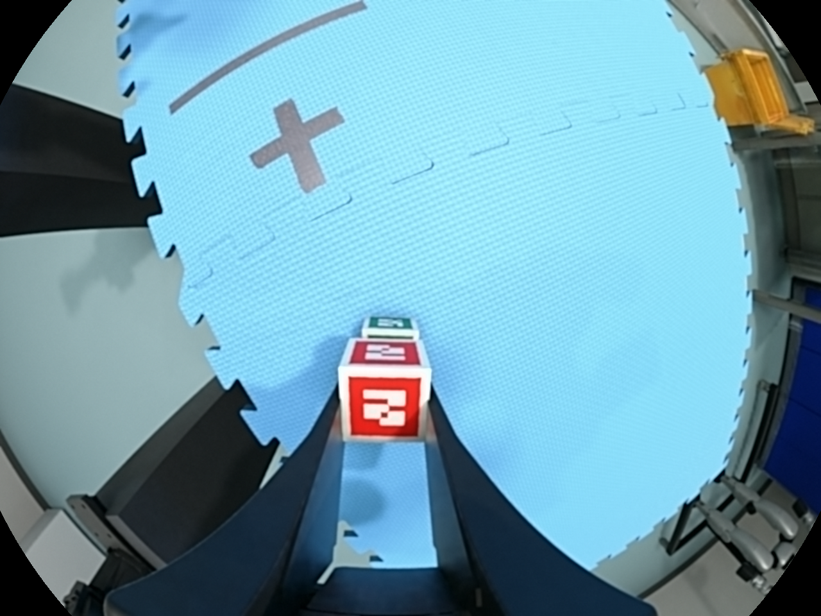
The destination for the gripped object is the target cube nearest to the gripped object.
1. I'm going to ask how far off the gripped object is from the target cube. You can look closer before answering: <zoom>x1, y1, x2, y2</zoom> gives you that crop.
<zoom>310, 260, 510, 460</zoom>
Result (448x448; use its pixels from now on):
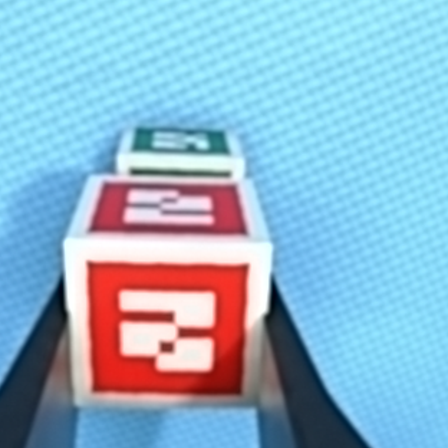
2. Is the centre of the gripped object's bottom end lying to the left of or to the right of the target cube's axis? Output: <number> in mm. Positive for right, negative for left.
-2.2
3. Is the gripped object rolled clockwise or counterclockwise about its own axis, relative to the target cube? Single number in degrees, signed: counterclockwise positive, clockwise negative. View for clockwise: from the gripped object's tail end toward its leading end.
1
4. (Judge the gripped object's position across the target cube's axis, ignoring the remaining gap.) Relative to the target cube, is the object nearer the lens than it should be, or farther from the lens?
Nearer
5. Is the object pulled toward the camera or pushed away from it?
pulled
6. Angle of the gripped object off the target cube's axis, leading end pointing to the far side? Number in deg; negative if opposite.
0
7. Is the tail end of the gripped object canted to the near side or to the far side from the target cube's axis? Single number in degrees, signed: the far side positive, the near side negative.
0
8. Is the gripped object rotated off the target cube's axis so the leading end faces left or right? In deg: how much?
0°
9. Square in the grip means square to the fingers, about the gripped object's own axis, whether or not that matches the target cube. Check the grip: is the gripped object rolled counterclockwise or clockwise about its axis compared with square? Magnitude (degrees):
0°
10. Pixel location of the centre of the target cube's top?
(178, 216)
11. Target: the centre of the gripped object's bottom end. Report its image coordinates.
(169, 250)
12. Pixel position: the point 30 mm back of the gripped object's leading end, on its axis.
(167, 324)
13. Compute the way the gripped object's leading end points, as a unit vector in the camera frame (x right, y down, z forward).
[-0.06, -0.23, 0.97]
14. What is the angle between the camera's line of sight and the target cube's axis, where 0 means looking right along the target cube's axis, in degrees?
22°
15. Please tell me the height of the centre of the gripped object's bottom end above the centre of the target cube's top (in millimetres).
38.4 mm
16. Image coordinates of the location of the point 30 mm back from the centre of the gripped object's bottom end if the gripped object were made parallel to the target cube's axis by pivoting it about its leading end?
(168, 323)
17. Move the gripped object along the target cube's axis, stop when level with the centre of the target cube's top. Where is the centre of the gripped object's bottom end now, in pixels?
(170, 189)
